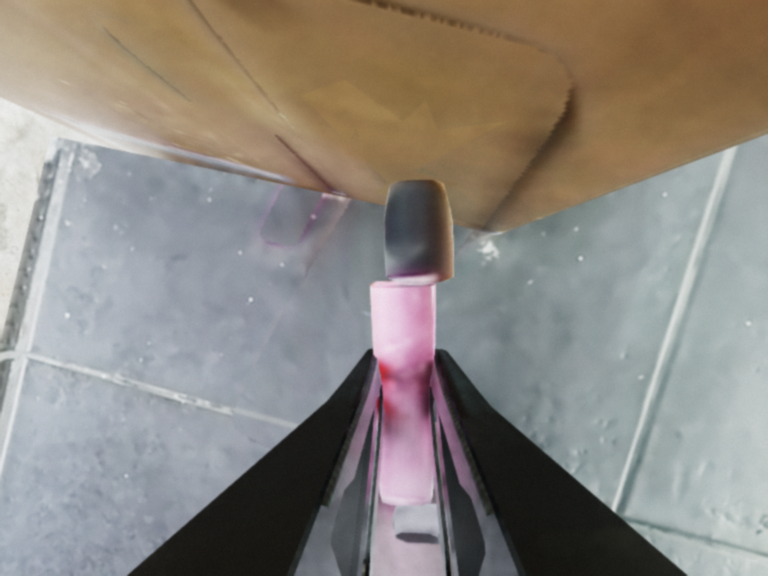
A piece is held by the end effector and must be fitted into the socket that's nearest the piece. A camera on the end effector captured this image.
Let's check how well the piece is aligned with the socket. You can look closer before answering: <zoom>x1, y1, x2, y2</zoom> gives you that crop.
<zoom>270, 316, 530, 576</zoom>
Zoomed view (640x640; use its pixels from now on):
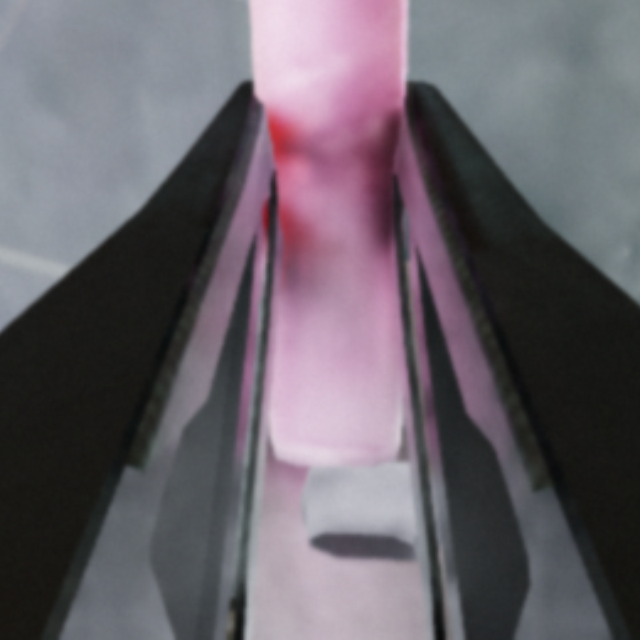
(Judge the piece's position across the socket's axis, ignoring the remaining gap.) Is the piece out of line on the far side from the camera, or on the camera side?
On the far side from the camera, 6.1 mm.
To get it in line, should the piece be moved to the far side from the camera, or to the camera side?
To the camera side, 6.1 mm.
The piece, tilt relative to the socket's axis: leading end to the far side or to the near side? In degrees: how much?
13° to the near side
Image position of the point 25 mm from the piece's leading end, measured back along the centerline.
[332, 309]
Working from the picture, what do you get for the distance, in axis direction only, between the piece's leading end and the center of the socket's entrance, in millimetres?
5.4
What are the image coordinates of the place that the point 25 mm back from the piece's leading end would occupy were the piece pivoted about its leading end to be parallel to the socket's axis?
[344, 346]
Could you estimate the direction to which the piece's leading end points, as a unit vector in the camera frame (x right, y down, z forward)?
[0.04, 0.96, 0.29]
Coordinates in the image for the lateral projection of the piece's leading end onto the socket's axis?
[374, 491]
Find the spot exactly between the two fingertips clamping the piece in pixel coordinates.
[330, 121]
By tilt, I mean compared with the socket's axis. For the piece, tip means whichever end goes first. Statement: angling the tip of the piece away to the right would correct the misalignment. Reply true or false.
false
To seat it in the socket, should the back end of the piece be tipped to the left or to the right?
right
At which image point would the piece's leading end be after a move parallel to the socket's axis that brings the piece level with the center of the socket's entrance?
[333, 451]
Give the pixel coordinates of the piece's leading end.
[335, 435]
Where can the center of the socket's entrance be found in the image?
[372, 507]
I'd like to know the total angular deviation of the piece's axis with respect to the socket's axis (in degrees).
14
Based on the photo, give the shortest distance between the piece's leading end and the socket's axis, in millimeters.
9.3
